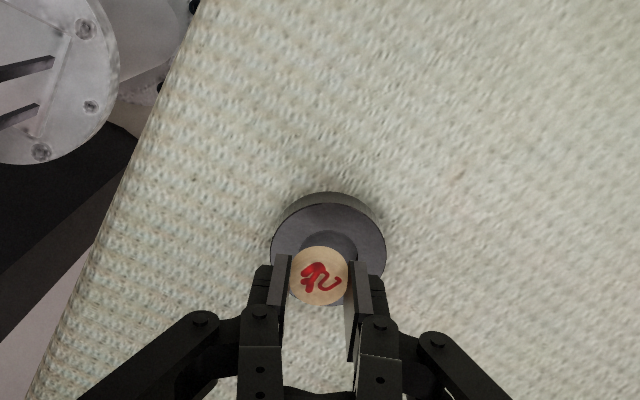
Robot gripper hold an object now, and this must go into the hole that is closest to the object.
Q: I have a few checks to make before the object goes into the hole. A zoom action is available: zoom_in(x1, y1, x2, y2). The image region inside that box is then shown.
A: zoom_in(210, 140, 390, 320)
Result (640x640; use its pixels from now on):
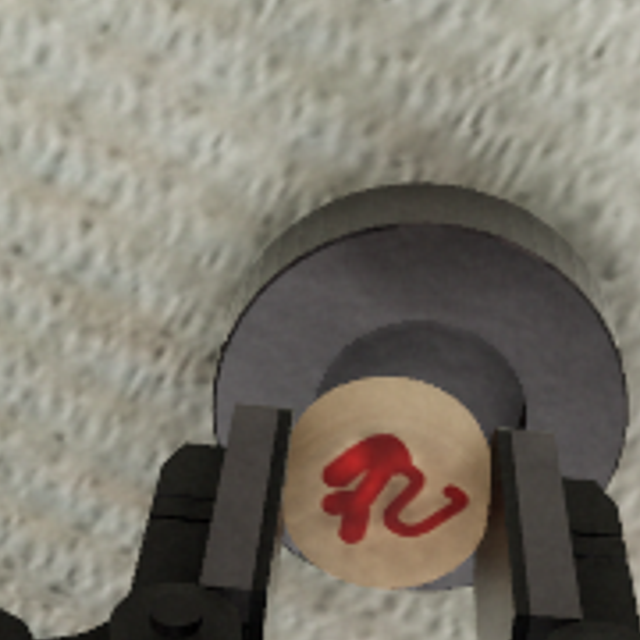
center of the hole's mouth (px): [419, 416]
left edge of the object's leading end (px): [286, 454]
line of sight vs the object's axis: 36°
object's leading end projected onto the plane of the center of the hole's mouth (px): [390, 342]
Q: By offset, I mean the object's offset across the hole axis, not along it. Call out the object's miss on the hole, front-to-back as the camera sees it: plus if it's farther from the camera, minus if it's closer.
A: -11.1 mm
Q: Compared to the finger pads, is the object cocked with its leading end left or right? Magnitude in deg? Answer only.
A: 0°
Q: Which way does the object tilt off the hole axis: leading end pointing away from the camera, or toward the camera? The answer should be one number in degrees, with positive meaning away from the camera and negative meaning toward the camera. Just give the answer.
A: -6
